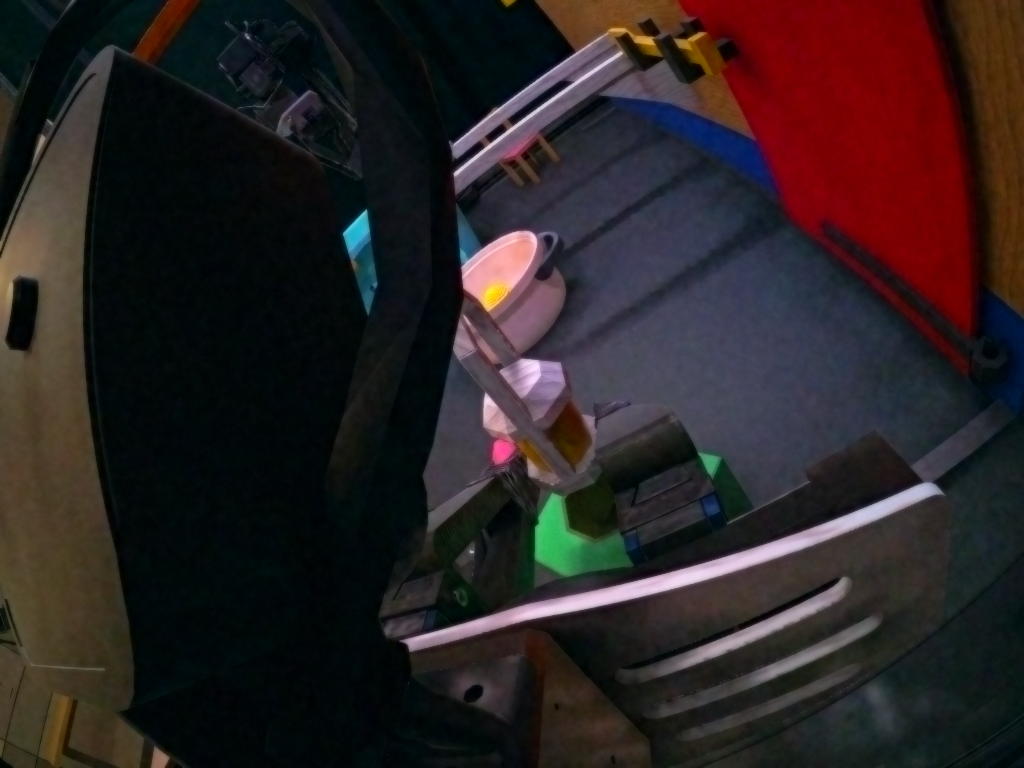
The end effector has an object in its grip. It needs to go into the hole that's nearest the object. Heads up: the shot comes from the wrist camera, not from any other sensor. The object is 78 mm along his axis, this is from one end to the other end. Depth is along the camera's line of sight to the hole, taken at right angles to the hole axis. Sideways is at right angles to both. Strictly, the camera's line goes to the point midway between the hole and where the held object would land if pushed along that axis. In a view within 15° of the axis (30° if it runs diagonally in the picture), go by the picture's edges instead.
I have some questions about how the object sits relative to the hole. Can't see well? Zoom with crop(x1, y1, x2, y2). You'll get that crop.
crop(340, 180, 770, 610)
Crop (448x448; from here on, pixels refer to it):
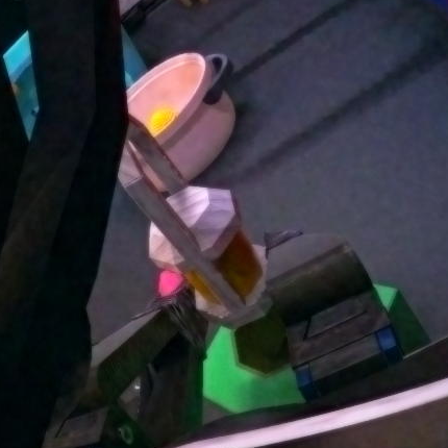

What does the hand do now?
Tilt the object's rear end 7° toward the bottom of the picture, pivoting on its leading end. Shift the object 2.9 mm toward the bottom of the picture and 3.6 mm away from the viewer. Then push it straight in.

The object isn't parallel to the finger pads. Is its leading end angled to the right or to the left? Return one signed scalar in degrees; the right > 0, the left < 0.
0
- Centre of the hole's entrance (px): [274, 328]
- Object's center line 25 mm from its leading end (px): [207, 246]
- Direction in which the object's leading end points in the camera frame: [0.53, 0.67, 0.52]
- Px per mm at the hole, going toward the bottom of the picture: 2.5
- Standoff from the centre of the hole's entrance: 29.9 mm
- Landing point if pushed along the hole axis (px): [284, 327]
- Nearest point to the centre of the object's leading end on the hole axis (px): [232, 292]
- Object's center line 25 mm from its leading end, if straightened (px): [201, 253]
